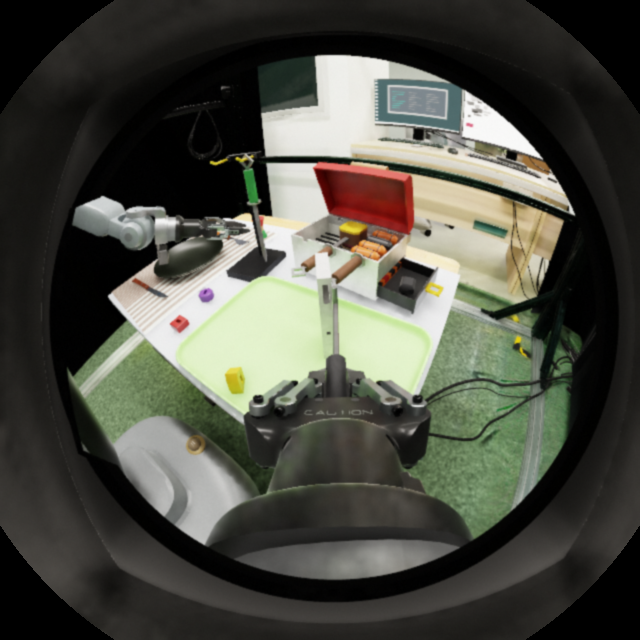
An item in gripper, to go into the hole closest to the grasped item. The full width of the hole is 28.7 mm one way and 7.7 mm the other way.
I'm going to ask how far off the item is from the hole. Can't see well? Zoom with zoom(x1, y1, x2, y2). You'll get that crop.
zoom(280, 270, 400, 390)
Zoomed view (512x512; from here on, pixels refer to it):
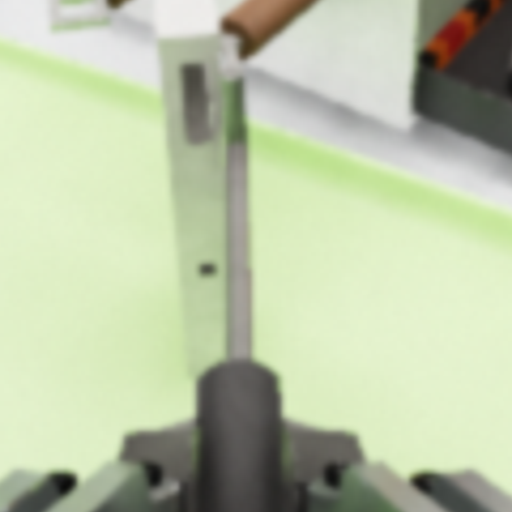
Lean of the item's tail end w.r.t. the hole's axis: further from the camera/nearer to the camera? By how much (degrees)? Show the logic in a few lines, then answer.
If it were straight, the item would be seen about 40° from end-on
It's seen about 35° from end-on
Its tail end leans 40 - 35 = 5° nearer to the camera, so its leading end points further from the camera
=> Nearer, 5°
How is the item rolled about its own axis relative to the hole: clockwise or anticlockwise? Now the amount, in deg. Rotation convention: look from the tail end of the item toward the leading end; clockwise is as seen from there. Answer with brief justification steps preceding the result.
Across its leading end, its midline runs from [223, 108] to [245, 107]
Matched to the hole, that would run from [223, 108] to [245, 108]
So it's rolled about 2° anticlockwise
=> Anticlockwise, 2°
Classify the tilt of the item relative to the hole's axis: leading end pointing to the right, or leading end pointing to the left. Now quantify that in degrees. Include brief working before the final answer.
Leading end at [234, 108]
50 mm back along its center line: [236, 228]
If it were straight, that would be at [254, 239]
The difference has a component of 16.7 px to the left
At about 4.18 px/mm, that's 16.7 / 4.18 = 4.0 mm
Its tail end leans asin(4.0 / 50) = 5° that way, so its leading end points to the right
=> Right, 5°
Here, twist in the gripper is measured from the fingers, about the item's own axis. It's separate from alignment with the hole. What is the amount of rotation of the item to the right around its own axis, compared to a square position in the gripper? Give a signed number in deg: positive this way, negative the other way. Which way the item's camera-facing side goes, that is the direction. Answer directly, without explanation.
-4
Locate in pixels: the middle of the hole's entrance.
[197, 105]
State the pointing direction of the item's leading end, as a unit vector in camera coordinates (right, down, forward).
[0.04, -0.64, 0.77]
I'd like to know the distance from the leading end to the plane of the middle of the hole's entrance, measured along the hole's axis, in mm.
3.1 mm
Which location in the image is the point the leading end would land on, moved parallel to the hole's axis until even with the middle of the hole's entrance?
[233, 101]
